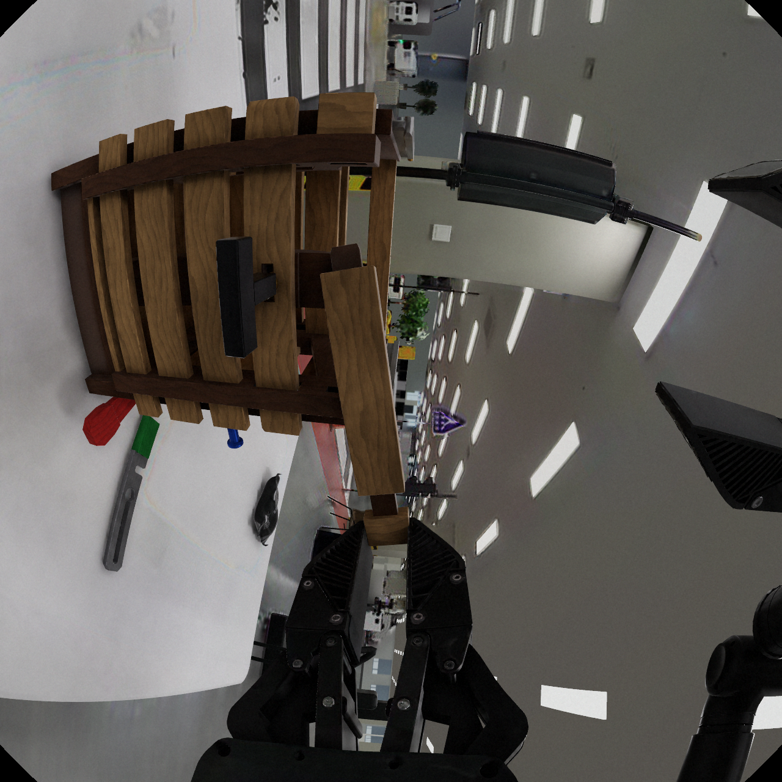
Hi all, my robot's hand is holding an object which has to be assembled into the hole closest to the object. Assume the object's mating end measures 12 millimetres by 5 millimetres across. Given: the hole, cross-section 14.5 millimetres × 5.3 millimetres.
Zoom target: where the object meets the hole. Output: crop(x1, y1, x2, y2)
crop(190, 100, 480, 390)
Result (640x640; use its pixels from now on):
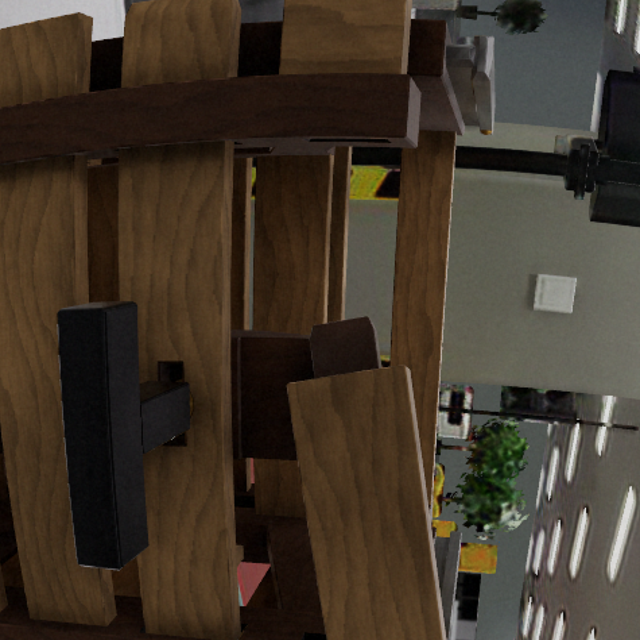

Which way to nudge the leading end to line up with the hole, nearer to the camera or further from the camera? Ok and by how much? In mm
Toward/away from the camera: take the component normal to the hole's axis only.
Hard to tell from this view: probably between 2.0 mm nearer and 10.0 mm further. I'd look again from closer, or from another side.

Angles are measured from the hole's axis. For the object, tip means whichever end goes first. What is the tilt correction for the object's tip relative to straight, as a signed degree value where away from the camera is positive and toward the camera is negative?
-15.5°

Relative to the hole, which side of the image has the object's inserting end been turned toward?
Left

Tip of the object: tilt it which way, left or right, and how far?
9.4° to the right

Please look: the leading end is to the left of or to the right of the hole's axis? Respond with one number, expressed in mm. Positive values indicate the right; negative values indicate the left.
0.6
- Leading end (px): (341, 321)
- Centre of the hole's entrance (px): (346, 140)
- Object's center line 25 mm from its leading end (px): (359, 452)
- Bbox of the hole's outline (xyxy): [304, 138, 388, 142]
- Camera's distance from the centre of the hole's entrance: 15.6 cm
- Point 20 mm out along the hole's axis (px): (341, 243)
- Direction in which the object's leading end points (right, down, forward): [-0.13, -0.95, -0.27]
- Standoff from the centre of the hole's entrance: 34.5 mm
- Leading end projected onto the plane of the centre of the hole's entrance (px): (350, 137)
